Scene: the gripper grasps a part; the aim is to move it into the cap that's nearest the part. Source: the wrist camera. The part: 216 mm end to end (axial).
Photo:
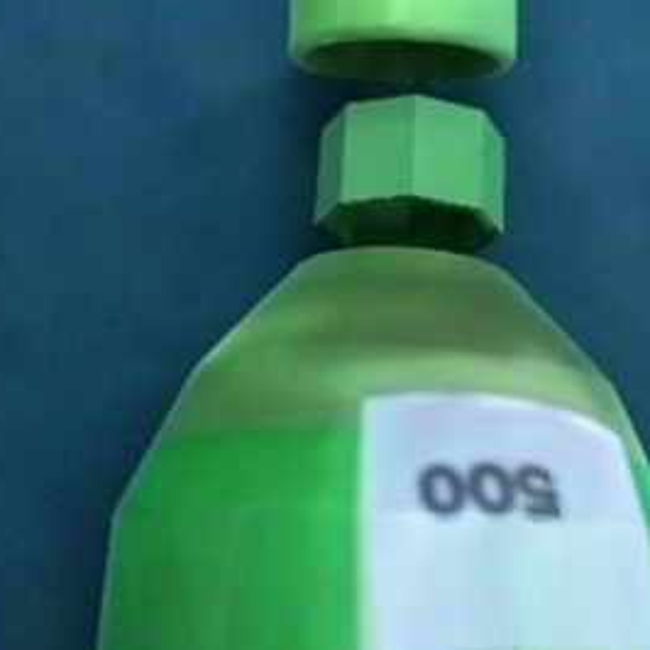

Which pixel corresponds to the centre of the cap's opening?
(402, 61)

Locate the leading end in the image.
(412, 135)

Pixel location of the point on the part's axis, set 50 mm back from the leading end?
(395, 505)

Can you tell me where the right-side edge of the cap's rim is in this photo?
(503, 65)

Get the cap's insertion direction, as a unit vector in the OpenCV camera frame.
[0.04, -0.99, 0.15]

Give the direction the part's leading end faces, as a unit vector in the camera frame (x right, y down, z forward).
[0.05, -0.91, 0.42]

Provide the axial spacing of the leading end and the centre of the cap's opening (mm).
9 mm

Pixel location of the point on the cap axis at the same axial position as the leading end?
(399, 125)

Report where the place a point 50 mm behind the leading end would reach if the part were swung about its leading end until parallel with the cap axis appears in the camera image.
(400, 501)

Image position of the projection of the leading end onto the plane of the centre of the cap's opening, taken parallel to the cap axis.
(415, 74)

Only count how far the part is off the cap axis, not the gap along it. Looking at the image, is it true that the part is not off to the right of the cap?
No

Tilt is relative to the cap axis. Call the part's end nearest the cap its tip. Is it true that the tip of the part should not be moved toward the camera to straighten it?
No

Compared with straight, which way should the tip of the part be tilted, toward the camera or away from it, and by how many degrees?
Toward the camera, 16°

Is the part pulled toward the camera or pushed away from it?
pushed

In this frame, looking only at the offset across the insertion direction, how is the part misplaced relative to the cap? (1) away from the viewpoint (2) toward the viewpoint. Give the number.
1
